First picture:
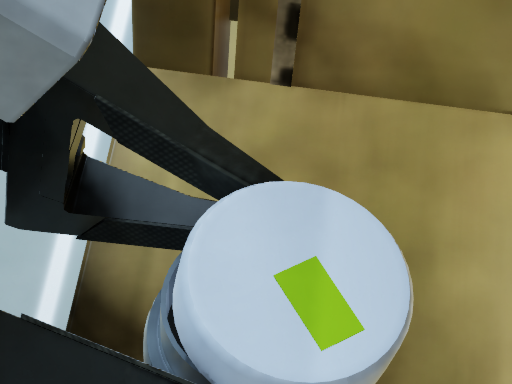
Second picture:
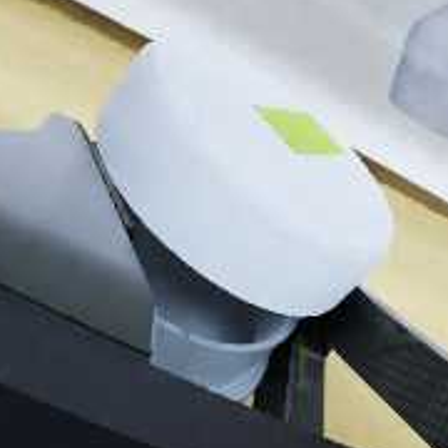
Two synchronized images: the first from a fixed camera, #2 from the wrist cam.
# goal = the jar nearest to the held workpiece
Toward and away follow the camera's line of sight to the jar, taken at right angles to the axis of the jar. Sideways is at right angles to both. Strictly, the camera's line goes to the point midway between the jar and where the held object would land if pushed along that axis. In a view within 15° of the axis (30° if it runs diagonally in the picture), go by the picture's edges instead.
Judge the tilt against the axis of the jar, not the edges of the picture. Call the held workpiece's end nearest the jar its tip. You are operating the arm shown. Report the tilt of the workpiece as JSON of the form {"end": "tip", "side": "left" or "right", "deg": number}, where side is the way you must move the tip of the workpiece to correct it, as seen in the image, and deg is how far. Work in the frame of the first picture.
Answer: {"end": "tip", "side": "right", "deg": 7}

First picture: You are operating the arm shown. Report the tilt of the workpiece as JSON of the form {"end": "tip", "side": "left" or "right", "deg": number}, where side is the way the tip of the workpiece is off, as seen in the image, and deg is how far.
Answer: {"end": "tip", "side": "left", "deg": 7}

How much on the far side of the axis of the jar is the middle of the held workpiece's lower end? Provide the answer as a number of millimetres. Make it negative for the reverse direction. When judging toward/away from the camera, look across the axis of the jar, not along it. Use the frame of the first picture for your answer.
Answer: -2.9

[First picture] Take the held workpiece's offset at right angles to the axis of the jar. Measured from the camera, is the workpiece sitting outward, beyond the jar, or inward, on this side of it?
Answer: Inward

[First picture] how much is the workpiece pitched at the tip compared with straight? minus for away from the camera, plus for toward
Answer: -3°

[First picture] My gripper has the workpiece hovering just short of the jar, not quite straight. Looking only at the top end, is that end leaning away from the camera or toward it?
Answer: Toward the camera.
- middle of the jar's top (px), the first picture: (259, 303)
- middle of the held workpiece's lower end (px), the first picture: (286, 309)
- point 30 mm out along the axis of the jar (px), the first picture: (269, 219)
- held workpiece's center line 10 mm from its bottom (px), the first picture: (295, 287)
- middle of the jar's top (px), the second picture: (195, 231)
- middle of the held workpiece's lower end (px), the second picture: (223, 199)
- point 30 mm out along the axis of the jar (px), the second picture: (322, 88)
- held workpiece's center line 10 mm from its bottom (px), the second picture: (263, 152)
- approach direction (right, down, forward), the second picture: [-0.55, 0.64, 0.54]
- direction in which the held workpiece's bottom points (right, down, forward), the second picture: [-0.58, 0.70, 0.42]
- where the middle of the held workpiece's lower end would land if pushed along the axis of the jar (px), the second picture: (210, 213)
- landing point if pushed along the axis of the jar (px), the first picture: (284, 318)
